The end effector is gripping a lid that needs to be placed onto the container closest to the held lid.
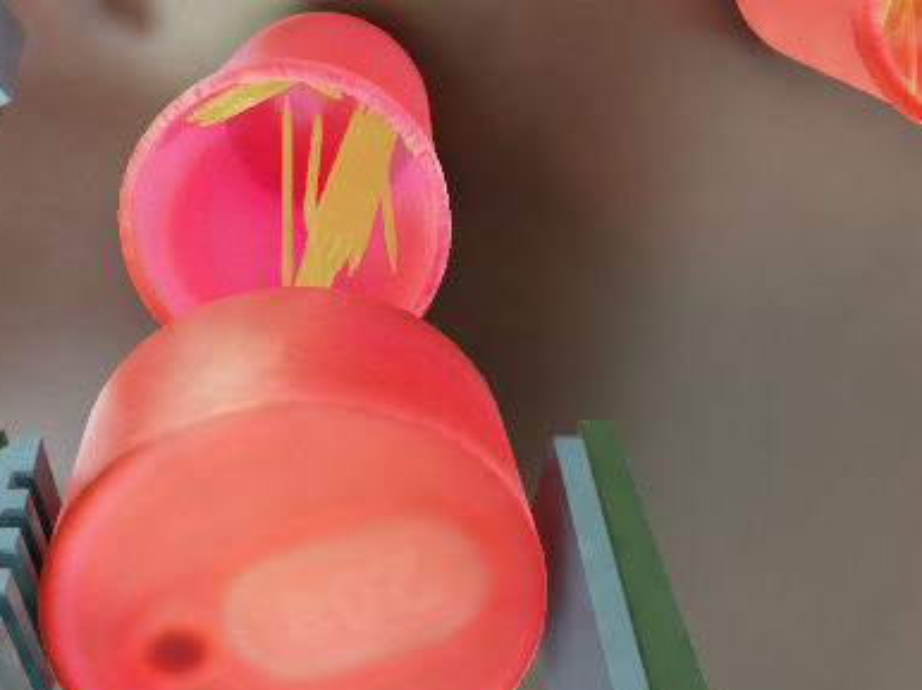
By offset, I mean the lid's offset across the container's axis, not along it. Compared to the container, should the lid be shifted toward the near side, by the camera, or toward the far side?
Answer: Toward the near side, 19.7 mm.

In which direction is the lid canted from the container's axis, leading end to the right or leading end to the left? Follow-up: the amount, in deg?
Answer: Left, 6 deg

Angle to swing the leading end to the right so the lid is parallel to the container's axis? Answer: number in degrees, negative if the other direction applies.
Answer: 6

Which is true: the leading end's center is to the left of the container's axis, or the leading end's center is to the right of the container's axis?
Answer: Right
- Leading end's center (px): [297, 477]
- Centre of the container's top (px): [283, 231]
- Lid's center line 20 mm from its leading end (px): [297, 601]
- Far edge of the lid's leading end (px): [253, 640]
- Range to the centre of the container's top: 13.8 cm
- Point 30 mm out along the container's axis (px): [253, 318]
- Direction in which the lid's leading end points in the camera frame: [-0.07, -0.35, 0.94]
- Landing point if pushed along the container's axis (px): [316, 367]
